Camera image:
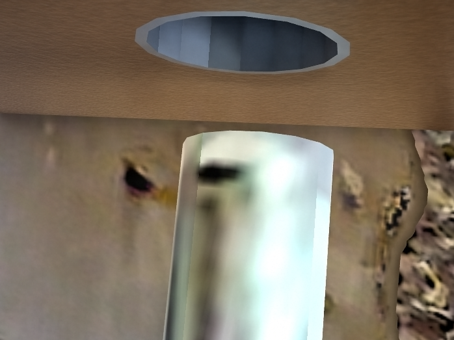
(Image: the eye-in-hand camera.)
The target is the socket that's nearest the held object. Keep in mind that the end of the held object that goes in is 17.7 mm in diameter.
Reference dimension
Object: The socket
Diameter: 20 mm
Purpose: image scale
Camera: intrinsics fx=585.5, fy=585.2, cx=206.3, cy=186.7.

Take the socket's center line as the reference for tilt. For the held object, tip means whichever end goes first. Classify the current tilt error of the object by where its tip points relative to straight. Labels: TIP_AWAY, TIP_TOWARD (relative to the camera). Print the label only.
TIP_AWAY

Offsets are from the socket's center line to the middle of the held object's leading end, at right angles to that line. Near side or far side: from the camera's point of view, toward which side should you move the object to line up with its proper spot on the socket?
Near side

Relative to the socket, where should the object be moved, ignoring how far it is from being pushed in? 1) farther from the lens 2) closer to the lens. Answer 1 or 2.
2

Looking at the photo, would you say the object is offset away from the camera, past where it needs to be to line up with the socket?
Yes

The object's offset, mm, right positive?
2.7 mm

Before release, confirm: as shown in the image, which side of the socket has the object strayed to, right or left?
Right

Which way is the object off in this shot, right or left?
It's off to the right.
